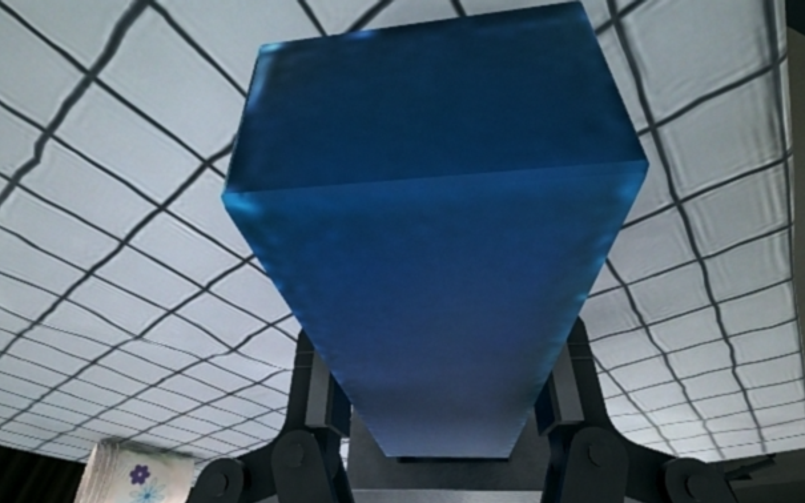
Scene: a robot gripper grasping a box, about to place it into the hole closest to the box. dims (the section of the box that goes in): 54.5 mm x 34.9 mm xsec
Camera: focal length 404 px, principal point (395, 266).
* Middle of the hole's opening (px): (449, 424)
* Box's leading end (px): (443, 416)
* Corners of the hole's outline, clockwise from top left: (395, 392), (501, 389), (512, 462), (393, 463)
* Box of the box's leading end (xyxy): [383, 378, 508, 458]
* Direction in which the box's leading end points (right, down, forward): [0.12, 0.58, 0.80]
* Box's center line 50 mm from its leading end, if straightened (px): (438, 363)
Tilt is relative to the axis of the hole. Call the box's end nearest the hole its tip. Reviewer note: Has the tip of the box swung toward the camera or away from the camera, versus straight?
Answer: The tip has swung 6° away from the camera.
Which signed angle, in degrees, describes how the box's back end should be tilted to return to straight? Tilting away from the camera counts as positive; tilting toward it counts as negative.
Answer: +6°
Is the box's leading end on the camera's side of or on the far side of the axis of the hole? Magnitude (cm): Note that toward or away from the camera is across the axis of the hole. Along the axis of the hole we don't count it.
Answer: Camera's side, 0.3 cm
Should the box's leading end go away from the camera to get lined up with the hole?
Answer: Yes
